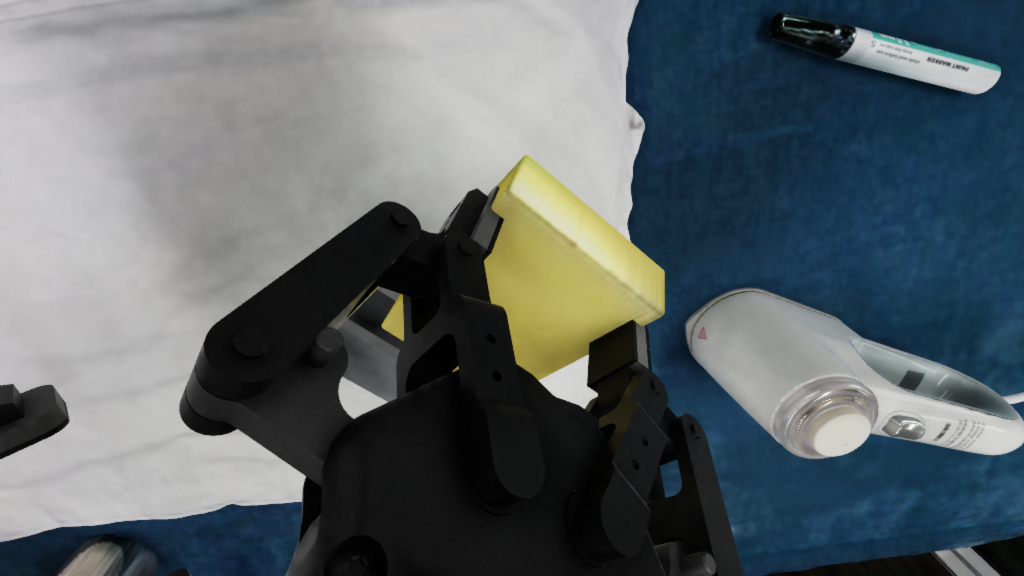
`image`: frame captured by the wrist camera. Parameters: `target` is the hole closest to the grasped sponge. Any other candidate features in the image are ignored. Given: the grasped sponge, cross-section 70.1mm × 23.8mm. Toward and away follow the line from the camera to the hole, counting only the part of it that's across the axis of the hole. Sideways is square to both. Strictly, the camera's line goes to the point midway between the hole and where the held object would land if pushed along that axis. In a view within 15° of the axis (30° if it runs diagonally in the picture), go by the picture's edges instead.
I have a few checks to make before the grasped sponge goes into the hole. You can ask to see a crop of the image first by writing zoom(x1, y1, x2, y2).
zoom(270, 180, 660, 570)
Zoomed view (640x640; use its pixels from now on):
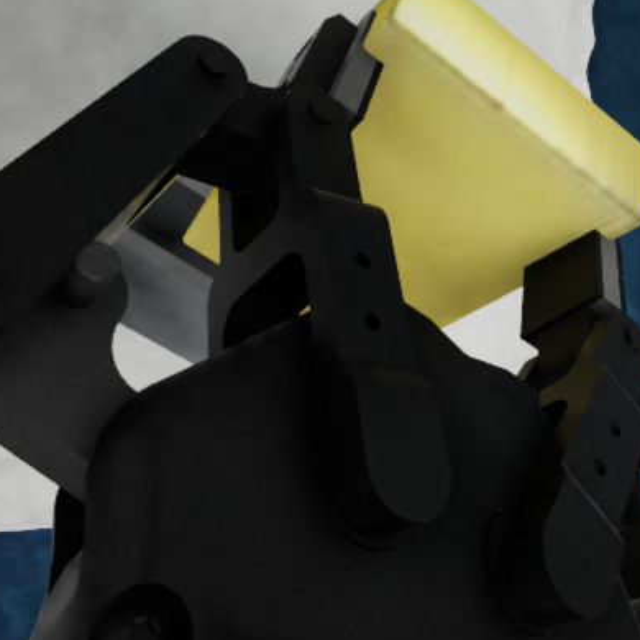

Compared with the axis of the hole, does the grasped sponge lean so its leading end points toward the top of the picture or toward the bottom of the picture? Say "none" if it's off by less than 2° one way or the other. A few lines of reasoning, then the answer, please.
Leading end at x=296, y=274
50 mm back along its center line: x=390, y=202
If it were straight, that would be at x=392, y=207
The difference has a component of 5.1 px toward the top of the picture
At about 3.86 px/mm, that's 5.1 / 3.86 = 1.3 mm
Its rear end leans asin(1.3 / 50) = 1° that way, so its leading end points toward the bottom of the picture
Final answer: none

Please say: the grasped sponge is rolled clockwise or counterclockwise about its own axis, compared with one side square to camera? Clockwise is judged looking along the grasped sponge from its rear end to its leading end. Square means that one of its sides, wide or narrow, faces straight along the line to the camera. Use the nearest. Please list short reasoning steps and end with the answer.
Across its leading end, its midline runs from x=198, y=211 to x=385, y=332
Square to the camera, that would run from x=227, y=184 to x=365, y=366
So it's rolled about 24° counterclockwise
Final answer: Counterclockwise

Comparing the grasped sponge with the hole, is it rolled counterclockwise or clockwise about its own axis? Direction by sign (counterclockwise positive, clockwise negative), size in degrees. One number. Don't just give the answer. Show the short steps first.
Across its leading end, its midline runs from x=198, y=211 to x=385, y=332
Matched to the hole, that would run from x=197, y=213 to x=386, y=330
So it's rolled about 1° clockwise
Final answer: -1

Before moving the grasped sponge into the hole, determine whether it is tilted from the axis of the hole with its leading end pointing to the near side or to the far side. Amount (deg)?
Near side, 1°

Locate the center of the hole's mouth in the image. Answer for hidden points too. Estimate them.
x=223, y=246

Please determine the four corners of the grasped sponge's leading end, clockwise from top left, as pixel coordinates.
x=215, y=183, x=394, y=302, x=375, y=364, x=179, y=242

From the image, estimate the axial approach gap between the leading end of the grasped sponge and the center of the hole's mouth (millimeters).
33.9 mm

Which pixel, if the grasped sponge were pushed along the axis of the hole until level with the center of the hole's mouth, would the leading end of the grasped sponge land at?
x=246, y=309

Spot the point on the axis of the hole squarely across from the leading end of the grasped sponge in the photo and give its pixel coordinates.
x=269, y=205
